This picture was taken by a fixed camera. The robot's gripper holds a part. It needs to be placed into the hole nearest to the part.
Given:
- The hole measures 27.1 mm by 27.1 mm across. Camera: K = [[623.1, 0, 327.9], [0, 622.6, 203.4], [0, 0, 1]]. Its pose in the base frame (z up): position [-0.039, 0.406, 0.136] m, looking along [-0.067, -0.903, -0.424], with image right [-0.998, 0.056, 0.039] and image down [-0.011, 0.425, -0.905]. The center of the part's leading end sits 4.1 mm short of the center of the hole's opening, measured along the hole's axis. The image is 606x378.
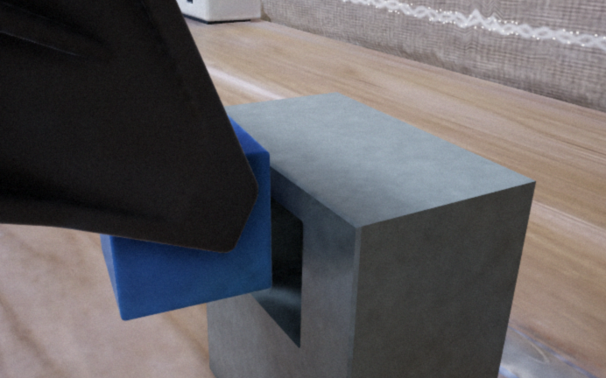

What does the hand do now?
Tilt the part's rear end 2.9° down in the image and 6.5° closer to the camera, pivoting on its leading end. Move the part 12.1 mm down in the image and 7.3 mm farther from the camera. Then slide it straight in.

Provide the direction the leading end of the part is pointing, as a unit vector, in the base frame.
[-0.93, -0.37, 0.01]

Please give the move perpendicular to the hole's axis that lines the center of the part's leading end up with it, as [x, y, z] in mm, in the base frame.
[0.2, -0.3, -14.1]

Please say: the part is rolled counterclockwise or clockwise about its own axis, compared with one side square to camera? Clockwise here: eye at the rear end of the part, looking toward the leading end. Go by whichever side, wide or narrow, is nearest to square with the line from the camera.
clockwise

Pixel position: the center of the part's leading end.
(247, 195)

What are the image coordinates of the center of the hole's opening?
(267, 255)

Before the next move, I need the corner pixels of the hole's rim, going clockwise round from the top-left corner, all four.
(236, 169), (303, 222), (300, 349), (239, 281)

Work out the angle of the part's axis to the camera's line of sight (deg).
74.0°

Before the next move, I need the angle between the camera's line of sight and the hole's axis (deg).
66.9°

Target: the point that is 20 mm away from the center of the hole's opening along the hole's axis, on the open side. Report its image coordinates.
(168, 282)

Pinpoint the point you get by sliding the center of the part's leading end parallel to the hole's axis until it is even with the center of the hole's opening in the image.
(268, 191)

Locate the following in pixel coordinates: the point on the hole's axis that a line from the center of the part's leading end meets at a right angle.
(248, 261)

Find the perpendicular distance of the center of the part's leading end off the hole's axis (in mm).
14.1 mm
